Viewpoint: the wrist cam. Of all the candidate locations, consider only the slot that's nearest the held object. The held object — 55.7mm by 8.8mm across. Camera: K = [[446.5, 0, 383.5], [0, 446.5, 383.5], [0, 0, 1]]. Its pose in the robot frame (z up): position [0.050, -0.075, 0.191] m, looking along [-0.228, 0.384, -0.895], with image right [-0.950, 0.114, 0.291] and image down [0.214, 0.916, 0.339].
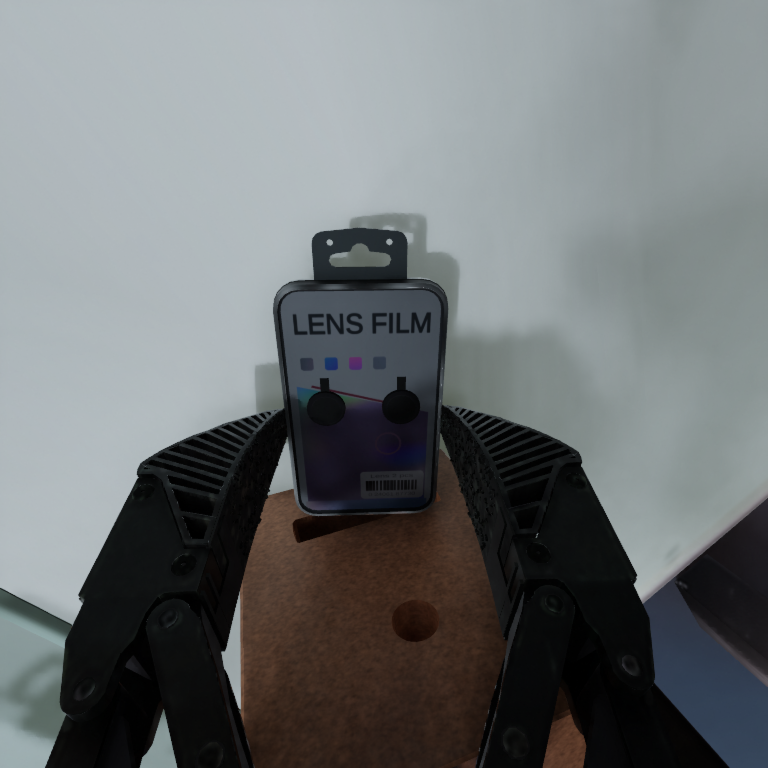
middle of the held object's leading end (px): (366, 509)
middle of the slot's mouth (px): (367, 510)
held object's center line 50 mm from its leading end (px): (363, 400)
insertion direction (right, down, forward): [0.11, 0.92, 0.38]
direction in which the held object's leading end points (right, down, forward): [0.00, 0.89, 0.45]
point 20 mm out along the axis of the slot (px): (360, 469)
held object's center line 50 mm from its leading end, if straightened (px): (348, 396)
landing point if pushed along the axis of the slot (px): (367, 514)

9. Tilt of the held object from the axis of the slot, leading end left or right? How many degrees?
left, 6 deg

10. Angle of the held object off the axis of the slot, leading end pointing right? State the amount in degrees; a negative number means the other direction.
-6

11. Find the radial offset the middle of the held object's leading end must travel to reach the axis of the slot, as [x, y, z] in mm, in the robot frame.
[-0.7, 0.0, -2.4]

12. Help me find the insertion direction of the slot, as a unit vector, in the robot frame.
[0.00, 1.00, 0.00]

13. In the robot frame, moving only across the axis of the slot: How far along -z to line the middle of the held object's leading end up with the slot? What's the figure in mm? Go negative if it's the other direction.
2.4

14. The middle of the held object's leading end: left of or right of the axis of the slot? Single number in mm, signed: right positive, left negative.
-0.3

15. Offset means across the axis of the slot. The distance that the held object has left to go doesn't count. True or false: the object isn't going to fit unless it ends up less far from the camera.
False

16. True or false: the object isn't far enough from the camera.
True

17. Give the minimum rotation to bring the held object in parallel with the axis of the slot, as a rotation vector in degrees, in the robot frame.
[6, 0, 5]

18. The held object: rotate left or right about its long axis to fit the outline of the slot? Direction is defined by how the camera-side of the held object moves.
right
